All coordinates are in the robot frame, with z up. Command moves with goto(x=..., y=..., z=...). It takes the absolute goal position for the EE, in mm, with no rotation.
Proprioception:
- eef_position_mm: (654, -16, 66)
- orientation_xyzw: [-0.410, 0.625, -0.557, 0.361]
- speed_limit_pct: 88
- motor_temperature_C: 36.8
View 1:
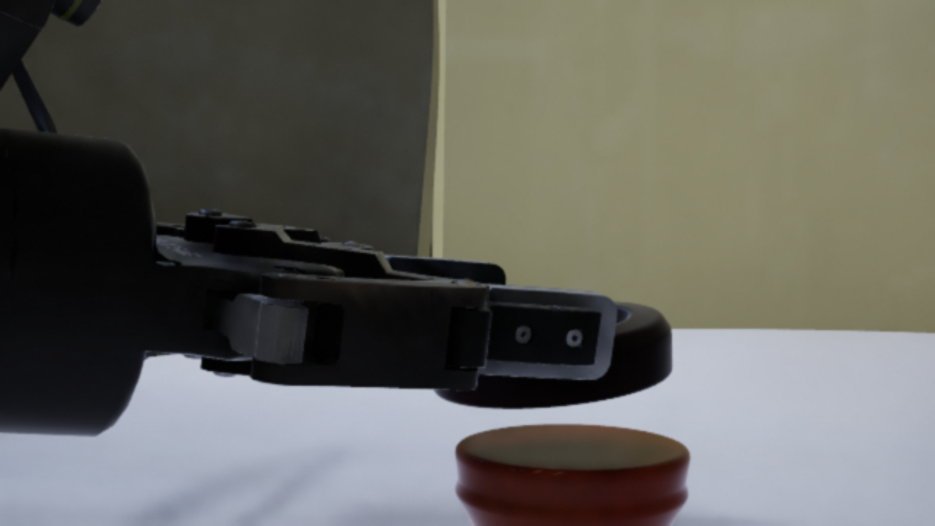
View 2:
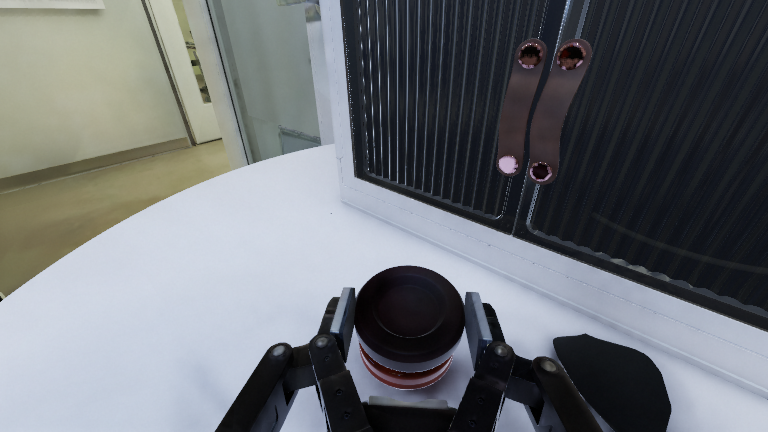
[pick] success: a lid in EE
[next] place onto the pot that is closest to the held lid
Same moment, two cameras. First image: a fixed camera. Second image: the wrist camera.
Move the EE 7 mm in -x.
goto(x=647, y=-16, z=66)
